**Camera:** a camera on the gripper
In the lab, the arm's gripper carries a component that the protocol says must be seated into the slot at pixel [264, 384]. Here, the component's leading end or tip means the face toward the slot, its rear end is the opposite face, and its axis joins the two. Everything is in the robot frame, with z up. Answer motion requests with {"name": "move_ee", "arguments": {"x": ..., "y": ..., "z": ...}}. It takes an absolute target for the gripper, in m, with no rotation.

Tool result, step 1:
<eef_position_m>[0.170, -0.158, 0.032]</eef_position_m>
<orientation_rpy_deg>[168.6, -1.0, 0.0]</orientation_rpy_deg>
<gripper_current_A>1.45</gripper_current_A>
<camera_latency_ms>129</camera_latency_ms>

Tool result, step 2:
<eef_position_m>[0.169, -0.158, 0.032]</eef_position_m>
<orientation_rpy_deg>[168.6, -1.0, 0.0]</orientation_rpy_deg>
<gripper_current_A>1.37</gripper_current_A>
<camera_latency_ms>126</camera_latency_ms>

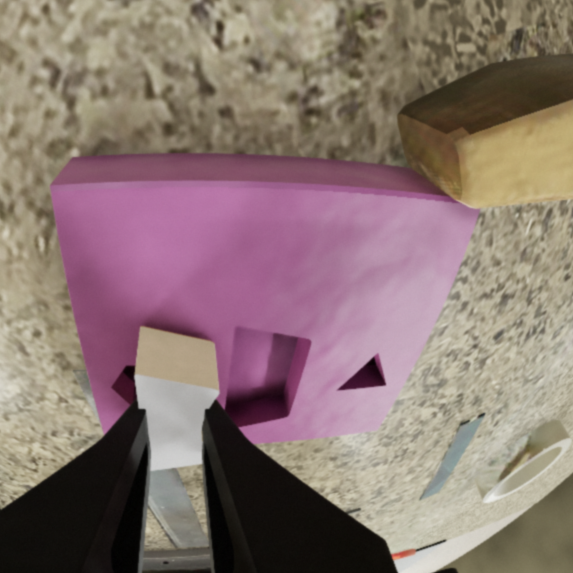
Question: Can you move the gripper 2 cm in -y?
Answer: {"name": "move_ee", "arguments": {"x": 0.169, "y": -0.178, "z": 0.032}}

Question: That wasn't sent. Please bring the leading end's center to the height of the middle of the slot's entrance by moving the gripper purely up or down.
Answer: {"name": "move_ee", "arguments": {"x": 0.169, "y": -0.158, "z": 0.031}}
